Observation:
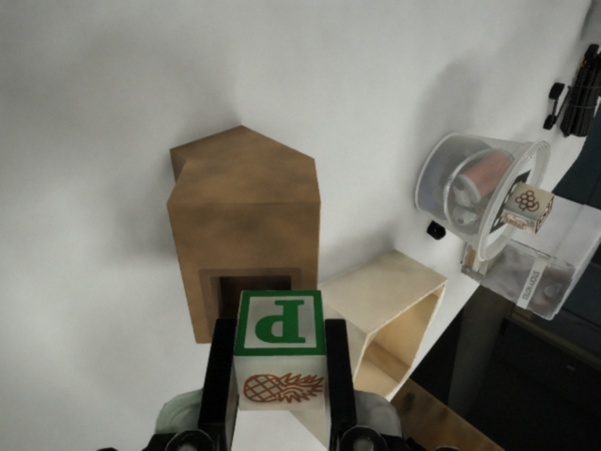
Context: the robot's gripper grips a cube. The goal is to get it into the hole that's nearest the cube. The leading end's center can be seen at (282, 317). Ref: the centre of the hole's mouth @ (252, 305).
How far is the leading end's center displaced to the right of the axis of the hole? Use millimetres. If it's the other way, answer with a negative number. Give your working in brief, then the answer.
Leading end at (282, 317), hole at (252, 305)
Gap along the axis ≈ 16.8 mm
Pushed straight in, it lands at (282, 286)
Its miss has a component of 29.1 px right
Scale that way ≈ 2.36 px/mm
Offset = 29.1 / 2.36 = 12.3 mm
Final answer: +12.3

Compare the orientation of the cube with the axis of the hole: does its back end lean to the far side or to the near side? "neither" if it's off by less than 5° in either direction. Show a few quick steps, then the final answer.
If it were straight, the cube would be seen about 47° from end-on
It's seen about 47° from end-on
Its back end leans 47 - 47 = 0°
Final answer: neither

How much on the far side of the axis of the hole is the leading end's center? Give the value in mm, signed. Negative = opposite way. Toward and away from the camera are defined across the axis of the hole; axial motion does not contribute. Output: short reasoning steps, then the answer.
Leading end at (282, 317), hole at (252, 305)
Gap along the axis ≈ 16.8 mm
Pushed straight in, it lands at (282, 286)
Its miss has a component of 19.3 px to the near side
Scale that way ≈ 1.72 px/mm
Offset = 19.3 / 1.72 = 11.2 mm
Final answer: -11.2

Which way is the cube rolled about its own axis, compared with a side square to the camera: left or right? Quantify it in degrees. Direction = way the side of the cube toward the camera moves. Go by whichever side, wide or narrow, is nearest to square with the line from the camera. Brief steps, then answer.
Across its leading end, its midline runs from (244, 317) to (321, 316)
Square to the camera, that would run from (244, 316) to (321, 317)
So it's rolled about 2° left
Final answer: 2° left

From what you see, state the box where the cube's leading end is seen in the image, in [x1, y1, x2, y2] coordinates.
[241, 288, 322, 342]

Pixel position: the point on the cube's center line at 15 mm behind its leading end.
(282, 349)

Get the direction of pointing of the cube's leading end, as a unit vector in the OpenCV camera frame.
[-0.02, -0.57, 0.82]

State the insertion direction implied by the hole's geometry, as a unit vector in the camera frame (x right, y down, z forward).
[-0.04, -0.56, 0.83]

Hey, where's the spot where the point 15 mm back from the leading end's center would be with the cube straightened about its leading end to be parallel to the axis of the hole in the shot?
(282, 349)

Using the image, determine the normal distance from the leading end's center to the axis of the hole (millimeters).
16.7

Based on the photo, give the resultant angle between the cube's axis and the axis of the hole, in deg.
1
